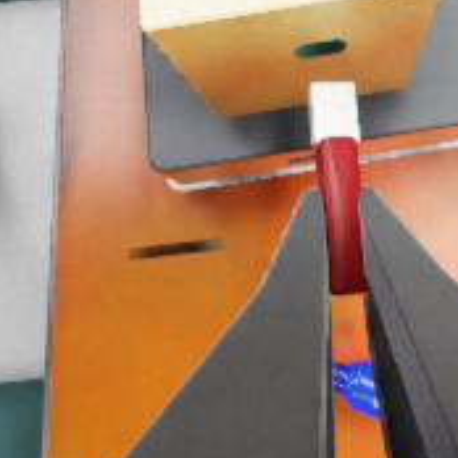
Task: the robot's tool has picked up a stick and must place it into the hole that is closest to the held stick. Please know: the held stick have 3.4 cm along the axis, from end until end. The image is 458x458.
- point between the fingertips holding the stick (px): [339, 215]
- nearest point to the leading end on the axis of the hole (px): [327, 85]
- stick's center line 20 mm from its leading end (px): [340, 201]
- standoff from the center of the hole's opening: 7 mm
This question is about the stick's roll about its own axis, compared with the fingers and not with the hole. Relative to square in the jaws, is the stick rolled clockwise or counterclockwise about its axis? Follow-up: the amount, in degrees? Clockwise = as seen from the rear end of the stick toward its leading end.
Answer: Can't tell exactly from this view: probably between 15.0° clockwise and 13.0° counterclockwise. A closer look or another angle would help.
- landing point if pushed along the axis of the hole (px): [324, 48]
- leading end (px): [330, 84]
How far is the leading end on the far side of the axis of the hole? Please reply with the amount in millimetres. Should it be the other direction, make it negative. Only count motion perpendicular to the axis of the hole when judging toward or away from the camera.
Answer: 0
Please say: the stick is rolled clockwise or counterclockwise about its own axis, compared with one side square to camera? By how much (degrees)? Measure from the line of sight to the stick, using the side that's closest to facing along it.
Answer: Can't tell exactly from this view: probably between 20.0° clockwise and 8.0° counterclockwise. I'd look again from closer, or from another side.
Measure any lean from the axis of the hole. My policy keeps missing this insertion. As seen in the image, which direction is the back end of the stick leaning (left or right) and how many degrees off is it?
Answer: Left, 5.5 degrees
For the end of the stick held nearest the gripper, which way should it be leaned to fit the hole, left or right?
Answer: right
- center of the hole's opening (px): [321, 49]
